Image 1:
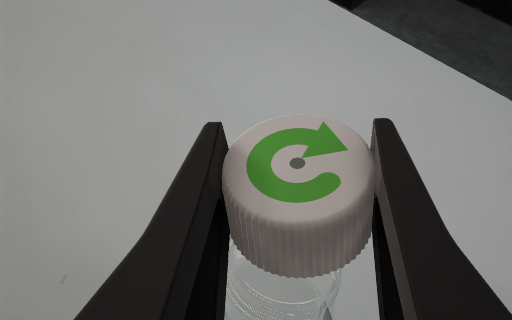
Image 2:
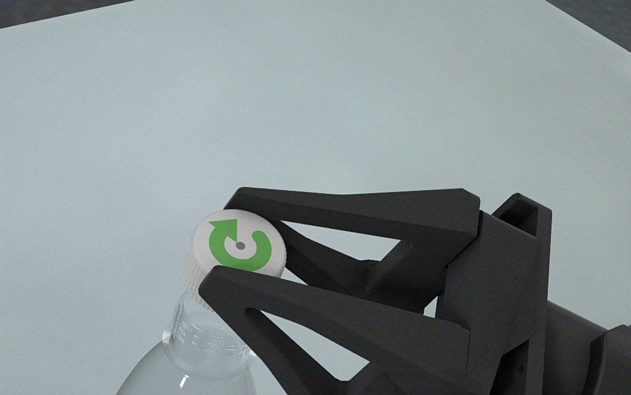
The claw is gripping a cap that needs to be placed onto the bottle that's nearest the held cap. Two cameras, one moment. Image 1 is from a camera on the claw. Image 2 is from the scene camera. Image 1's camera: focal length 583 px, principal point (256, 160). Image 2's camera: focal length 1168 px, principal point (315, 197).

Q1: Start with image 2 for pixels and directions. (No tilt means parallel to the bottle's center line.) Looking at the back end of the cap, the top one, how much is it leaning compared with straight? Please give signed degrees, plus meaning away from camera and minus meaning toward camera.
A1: -13°
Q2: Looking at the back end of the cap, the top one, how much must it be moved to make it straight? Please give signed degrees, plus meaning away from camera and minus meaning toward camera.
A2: +13°
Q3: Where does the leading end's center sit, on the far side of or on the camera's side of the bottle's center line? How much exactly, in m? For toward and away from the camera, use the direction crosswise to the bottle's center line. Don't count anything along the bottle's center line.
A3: 0.0006 m to the far side
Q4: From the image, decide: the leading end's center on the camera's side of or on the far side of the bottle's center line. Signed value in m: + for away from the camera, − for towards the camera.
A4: 0.0006
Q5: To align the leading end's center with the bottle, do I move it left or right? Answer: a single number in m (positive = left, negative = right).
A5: -0.0004
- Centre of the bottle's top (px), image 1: (285, 255)
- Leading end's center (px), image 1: (300, 216)
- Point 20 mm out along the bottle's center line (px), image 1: (302, 200)
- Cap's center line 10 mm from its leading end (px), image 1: (298, 186)
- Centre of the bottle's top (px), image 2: (220, 309)
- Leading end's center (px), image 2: (229, 276)
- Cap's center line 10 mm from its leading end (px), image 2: (235, 258)
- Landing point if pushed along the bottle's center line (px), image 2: (219, 308)
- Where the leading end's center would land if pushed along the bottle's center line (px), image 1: (287, 254)
